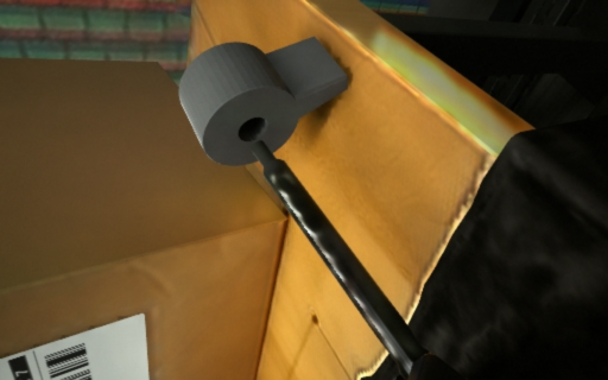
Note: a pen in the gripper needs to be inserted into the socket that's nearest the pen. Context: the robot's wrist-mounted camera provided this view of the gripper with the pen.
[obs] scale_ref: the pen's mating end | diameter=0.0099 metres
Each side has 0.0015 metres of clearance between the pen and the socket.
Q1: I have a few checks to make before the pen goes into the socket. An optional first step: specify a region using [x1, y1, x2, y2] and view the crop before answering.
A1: [200, 90, 320, 210]
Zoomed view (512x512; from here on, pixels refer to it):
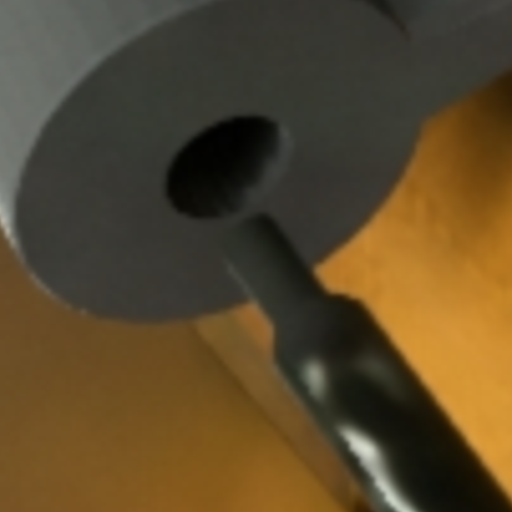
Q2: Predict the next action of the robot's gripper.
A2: Tilt the pen's rear end 5° left and 4° to the near side, pivoting on its leading end. Move the pen 2 mm right. Then slide it straight in.
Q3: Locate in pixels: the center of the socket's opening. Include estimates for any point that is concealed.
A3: [229, 168]
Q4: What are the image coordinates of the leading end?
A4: [248, 238]
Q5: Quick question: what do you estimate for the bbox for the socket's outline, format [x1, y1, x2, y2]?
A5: [164, 115, 291, 219]
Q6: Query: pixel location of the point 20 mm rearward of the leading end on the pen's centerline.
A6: [360, 392]
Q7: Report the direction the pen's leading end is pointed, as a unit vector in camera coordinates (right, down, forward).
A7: [-0.54, -0.72, 0.43]
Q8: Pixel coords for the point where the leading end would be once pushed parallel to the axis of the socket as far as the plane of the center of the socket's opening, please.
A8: [214, 178]
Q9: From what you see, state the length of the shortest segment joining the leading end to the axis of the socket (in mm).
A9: 2
